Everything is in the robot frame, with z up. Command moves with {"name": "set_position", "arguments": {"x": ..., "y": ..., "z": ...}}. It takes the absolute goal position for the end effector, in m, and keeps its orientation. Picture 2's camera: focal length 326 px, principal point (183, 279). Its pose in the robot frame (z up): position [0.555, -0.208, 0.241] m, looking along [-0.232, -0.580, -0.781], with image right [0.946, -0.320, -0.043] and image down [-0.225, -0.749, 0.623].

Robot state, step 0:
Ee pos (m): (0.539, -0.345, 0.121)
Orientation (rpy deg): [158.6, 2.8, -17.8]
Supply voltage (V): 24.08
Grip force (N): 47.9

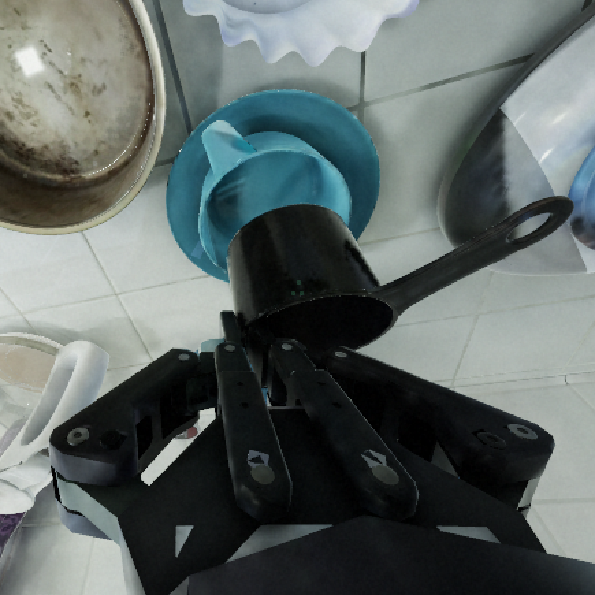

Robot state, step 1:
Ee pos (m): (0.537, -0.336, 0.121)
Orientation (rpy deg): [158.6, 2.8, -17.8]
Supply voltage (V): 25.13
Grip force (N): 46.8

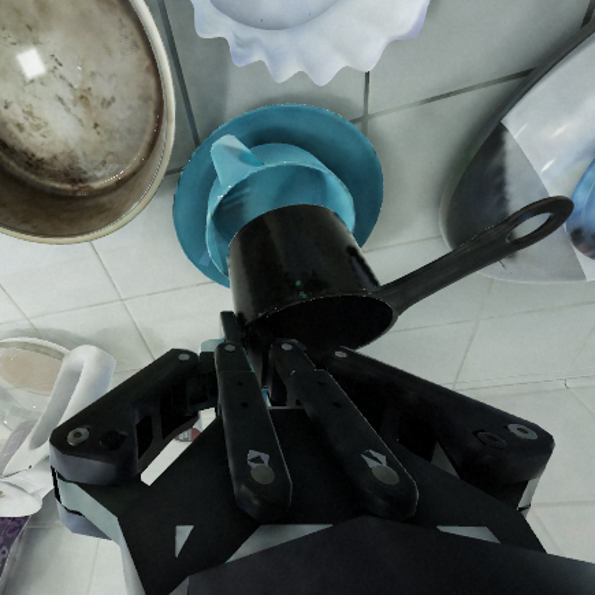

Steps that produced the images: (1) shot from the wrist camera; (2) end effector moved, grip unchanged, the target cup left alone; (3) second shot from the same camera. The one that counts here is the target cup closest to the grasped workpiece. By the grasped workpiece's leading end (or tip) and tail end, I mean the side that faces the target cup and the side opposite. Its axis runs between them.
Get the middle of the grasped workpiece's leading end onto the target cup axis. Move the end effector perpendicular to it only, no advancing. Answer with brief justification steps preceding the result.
Now at (0.537, -0.336, 0.121)
Move by (0.000, -0.001, 0.000)
x: 0.537 + 0.000 = 0.537
y: -0.336 - 0.001 = -0.337
z: 0.121 + 0.000 = 0.121
Final answer: {"name": "set_position", "arguments": {"x": 0.537, "y": -0.337, "z": 0.121}}
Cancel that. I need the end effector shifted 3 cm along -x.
{"name": "set_position", "arguments": {"x": 0.507, "y": -0.336, "z": 0.121}}
